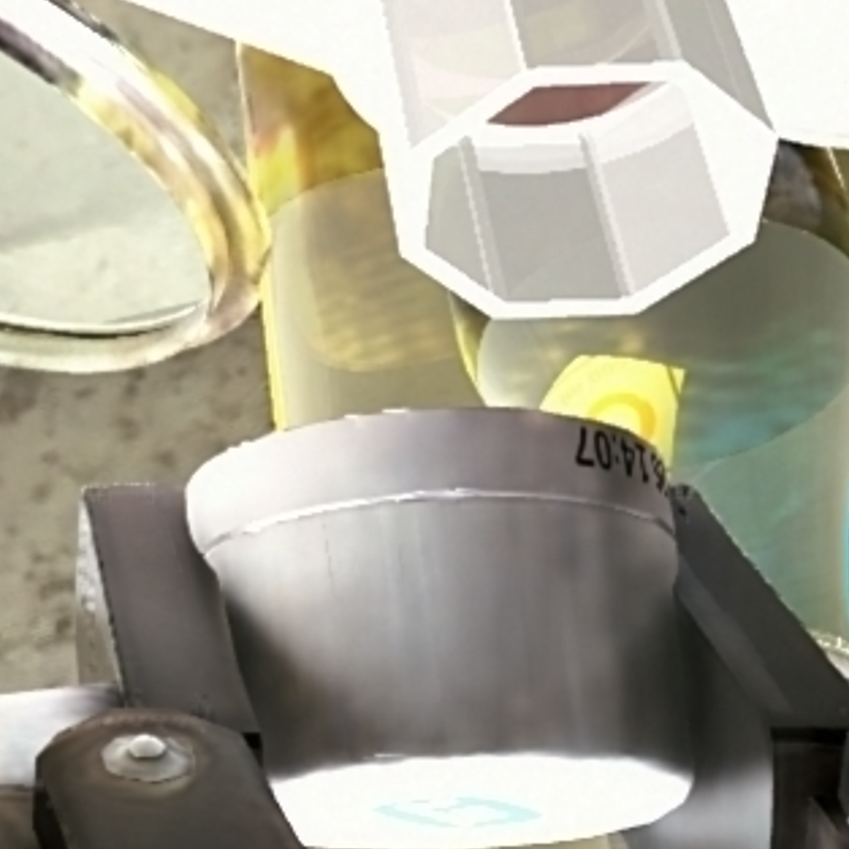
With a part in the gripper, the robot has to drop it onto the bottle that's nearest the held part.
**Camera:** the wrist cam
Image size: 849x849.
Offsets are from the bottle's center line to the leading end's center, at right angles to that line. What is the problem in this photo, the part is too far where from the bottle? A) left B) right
A
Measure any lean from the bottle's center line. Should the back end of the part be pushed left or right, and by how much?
Right, 5°
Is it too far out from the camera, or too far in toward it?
Too far out from the camera, 9 mm.
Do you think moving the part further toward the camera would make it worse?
No
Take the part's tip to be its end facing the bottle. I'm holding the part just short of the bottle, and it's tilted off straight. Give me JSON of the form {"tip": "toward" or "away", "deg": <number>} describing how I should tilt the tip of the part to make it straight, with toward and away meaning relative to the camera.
{"tip": "away", "deg": 21}
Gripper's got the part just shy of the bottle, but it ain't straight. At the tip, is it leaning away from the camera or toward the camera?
Toward
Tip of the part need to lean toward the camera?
No
